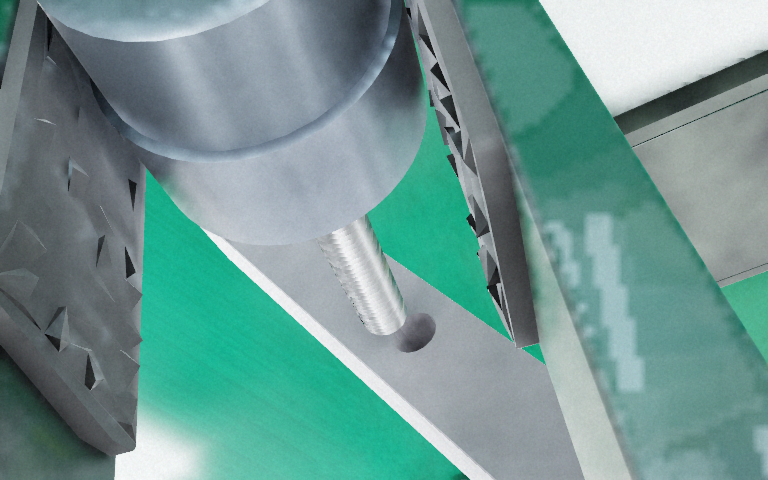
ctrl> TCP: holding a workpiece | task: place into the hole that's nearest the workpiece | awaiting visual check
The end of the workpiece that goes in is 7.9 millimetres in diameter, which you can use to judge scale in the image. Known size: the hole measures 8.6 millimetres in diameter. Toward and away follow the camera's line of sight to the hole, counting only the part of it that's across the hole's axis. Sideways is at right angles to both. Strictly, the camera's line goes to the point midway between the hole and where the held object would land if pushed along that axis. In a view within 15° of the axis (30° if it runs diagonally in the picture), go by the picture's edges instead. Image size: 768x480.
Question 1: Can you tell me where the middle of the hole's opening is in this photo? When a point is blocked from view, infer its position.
x=414, y=332
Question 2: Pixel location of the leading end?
x=383, y=313
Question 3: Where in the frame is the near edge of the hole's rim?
x=425, y=346
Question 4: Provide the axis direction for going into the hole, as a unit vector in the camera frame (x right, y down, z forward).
[0.45, 0.62, 0.64]
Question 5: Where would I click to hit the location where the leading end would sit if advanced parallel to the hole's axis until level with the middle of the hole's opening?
x=412, y=350
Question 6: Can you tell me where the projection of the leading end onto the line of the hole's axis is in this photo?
x=386, y=295
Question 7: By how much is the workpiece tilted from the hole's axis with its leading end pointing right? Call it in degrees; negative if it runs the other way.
-5.1
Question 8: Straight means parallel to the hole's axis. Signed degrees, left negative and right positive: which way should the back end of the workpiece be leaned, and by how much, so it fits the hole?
-5.1°
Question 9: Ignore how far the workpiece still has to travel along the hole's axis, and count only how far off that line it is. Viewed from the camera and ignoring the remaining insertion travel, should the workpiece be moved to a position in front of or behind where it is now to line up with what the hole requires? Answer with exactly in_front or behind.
behind
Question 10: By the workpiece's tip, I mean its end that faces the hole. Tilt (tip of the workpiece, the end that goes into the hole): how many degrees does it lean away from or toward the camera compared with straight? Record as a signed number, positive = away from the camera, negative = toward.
22.3°
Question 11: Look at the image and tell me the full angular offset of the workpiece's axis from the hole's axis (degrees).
22.9 degrees
